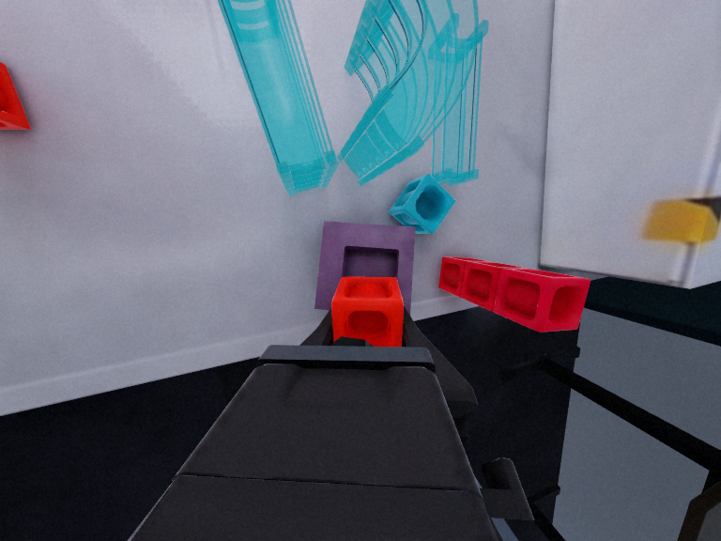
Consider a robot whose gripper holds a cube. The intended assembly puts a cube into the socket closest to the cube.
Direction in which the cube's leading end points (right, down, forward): [0.06, -0.33, 0.94]

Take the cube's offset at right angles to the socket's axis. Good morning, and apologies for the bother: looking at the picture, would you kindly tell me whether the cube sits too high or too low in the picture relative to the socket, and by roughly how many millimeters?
Too low, by 23.0 mm

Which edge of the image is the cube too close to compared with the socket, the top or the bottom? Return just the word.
bottom

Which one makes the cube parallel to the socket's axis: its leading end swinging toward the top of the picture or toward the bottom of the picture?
Down

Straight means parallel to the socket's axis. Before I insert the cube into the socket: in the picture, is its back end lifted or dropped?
Dropped
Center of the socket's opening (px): (369, 274)
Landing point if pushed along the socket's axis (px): (368, 300)
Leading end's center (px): (368, 301)
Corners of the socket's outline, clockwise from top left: (344, 245), (399, 249), (395, 305), (339, 300)

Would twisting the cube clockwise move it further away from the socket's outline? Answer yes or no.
No

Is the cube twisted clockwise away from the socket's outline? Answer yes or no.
No

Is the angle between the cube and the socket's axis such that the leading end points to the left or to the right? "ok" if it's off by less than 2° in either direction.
ok

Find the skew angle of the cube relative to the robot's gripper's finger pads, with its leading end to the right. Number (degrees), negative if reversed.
0
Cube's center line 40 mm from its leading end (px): (367, 329)
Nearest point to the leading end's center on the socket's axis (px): (369, 273)
